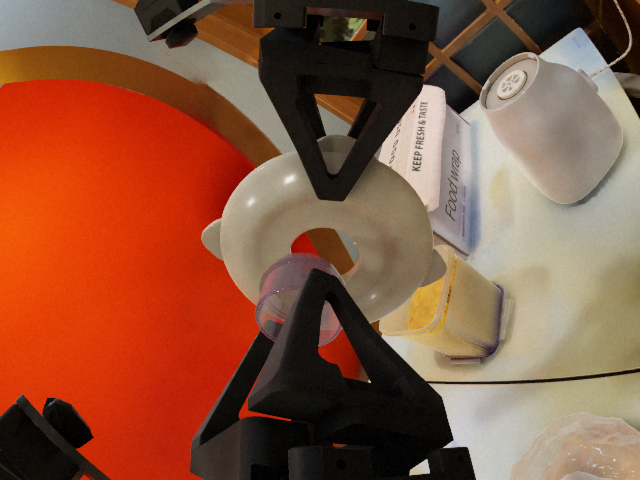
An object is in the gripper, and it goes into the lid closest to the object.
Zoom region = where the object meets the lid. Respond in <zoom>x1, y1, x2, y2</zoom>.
<zoom>80, 110, 400, 430</zoom>
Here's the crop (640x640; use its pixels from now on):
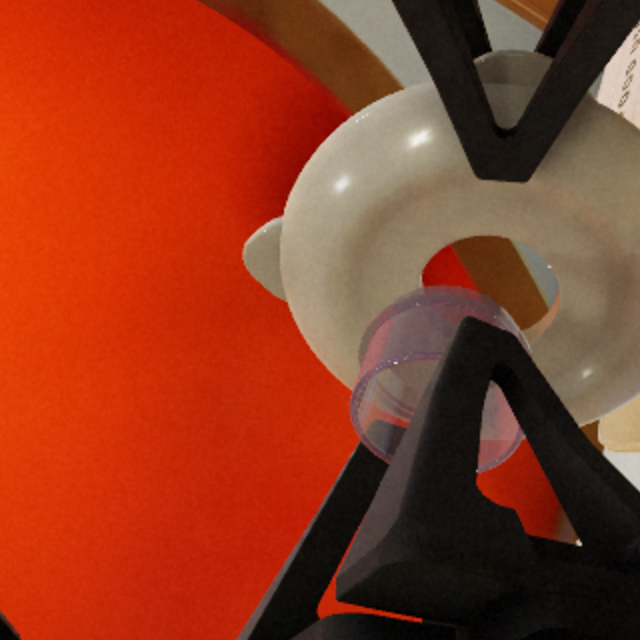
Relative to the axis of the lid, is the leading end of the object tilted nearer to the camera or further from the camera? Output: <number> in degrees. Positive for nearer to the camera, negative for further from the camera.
-1.2
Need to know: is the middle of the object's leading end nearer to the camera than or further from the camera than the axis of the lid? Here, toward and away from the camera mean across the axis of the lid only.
Nearer
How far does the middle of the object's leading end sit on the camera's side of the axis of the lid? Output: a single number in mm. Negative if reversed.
+4.1
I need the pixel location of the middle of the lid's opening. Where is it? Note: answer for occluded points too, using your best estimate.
[487, 308]
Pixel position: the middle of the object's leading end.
[448, 345]
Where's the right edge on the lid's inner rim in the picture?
[631, 327]
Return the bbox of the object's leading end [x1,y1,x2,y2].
[375, 285, 521, 398]
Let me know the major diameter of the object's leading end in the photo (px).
146 px
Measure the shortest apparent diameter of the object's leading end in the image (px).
112 px
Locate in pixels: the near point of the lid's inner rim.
[508, 174]
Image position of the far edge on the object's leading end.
[442, 397]
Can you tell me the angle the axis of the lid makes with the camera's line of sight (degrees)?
37.3°
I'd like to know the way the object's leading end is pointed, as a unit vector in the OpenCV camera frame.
[0.06, -0.53, 0.85]
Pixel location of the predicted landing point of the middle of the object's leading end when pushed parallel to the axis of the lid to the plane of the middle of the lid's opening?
[457, 293]
